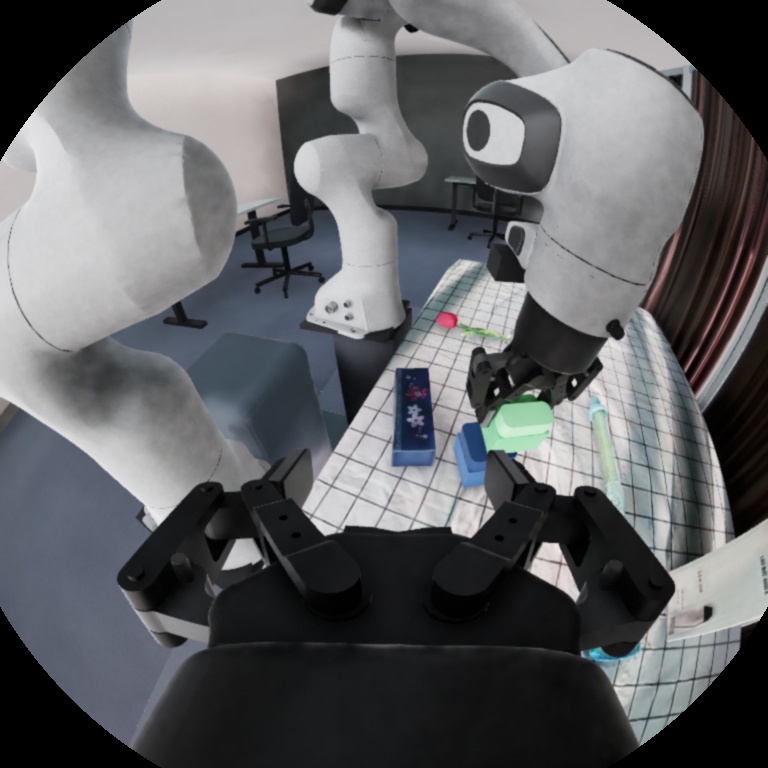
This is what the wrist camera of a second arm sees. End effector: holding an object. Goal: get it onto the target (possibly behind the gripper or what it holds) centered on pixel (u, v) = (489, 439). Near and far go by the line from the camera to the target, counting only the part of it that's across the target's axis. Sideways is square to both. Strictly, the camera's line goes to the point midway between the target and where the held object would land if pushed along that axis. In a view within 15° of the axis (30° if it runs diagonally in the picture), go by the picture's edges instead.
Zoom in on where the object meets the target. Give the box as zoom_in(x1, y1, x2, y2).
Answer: zoom_in(450, 350, 580, 480)
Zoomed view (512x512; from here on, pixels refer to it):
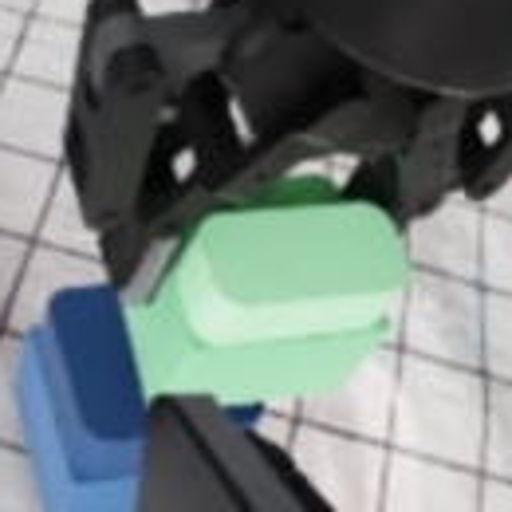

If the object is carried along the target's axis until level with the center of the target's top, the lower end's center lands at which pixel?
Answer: x=205, y=349

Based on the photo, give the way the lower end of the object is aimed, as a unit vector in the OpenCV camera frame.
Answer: [0.00, 0.61, 0.79]

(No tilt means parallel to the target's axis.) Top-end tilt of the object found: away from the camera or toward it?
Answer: The top end is tilted 7° toward the camera.

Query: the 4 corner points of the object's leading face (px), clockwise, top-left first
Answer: x=102, y=230, x=281, y=217, x=339, y=391, x=148, y=415

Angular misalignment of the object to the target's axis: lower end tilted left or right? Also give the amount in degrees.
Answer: Left, 7 degrees

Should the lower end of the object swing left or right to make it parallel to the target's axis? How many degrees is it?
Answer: Right, 7 degrees

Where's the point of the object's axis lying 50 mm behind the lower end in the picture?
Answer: x=280, y=216

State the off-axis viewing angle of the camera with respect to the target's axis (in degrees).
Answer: 40 degrees

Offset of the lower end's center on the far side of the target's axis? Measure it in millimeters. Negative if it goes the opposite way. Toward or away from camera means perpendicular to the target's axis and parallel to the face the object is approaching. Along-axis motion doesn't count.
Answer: 8.7

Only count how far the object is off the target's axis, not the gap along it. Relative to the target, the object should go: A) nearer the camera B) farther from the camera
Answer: A

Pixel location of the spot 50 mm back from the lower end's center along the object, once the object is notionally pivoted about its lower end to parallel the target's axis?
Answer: x=266, y=193

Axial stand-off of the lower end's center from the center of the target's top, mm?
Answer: 19.2 mm

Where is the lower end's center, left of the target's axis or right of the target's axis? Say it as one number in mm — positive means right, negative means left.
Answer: 14.1

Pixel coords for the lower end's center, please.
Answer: x=221, y=310

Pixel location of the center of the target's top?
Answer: x=155, y=353
